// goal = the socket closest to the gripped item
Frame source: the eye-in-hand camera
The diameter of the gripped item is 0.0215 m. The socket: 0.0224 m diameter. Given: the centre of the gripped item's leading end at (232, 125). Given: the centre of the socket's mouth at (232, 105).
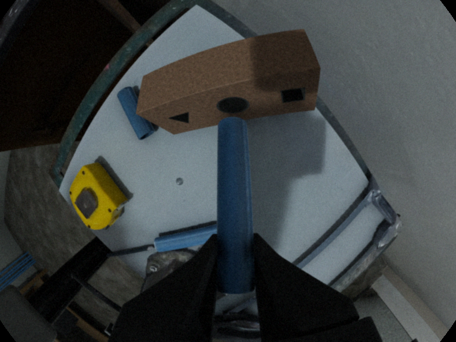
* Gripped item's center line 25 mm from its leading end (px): (233, 155)
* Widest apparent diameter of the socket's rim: 29 px
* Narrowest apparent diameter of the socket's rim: 14 px
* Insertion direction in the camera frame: [-0.04, -0.98, 0.18]
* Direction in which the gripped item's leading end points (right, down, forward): [-0.01, -0.92, 0.38]
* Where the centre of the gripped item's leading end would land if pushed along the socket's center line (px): (231, 106)
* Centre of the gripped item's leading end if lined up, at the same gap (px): (234, 125)
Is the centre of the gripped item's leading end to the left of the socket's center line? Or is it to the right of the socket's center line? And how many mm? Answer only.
Left, 1.3 mm
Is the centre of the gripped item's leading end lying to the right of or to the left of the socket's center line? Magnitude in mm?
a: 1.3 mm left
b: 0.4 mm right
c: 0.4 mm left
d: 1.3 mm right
a
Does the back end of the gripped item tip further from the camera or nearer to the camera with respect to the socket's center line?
Nearer
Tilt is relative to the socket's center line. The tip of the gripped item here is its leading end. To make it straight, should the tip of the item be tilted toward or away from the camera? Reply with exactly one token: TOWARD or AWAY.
TOWARD
